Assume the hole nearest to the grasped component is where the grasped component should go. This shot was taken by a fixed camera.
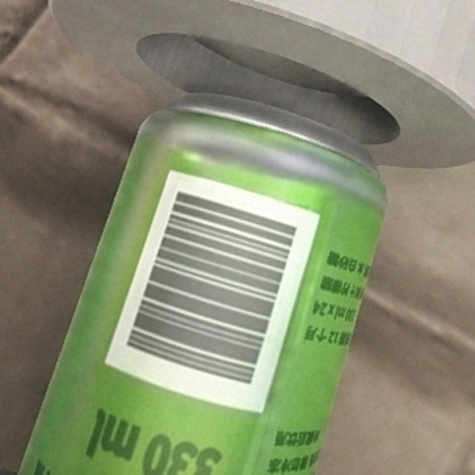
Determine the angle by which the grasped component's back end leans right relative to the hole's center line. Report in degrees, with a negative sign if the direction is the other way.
1
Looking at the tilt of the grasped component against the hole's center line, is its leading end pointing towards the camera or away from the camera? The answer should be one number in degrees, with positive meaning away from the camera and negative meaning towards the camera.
0
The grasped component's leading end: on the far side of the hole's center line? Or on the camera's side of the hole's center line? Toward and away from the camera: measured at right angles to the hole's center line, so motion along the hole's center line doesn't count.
far side
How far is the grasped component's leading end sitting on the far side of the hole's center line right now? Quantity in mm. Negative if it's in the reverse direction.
7.6
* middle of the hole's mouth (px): [267, 97]
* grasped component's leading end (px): [275, 131]
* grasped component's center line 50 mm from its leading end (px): [206, 351]
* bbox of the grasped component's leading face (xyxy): [174, 90, 378, 166]
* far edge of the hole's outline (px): [260, 123]
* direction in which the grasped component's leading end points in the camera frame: [0.29, -0.94, 0.16]
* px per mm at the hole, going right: 4.7
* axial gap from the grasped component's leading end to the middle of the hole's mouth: 5.2 mm
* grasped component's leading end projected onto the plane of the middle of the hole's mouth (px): [282, 110]
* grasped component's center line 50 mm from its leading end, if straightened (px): [204, 350]
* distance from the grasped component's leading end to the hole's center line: 8.6 mm
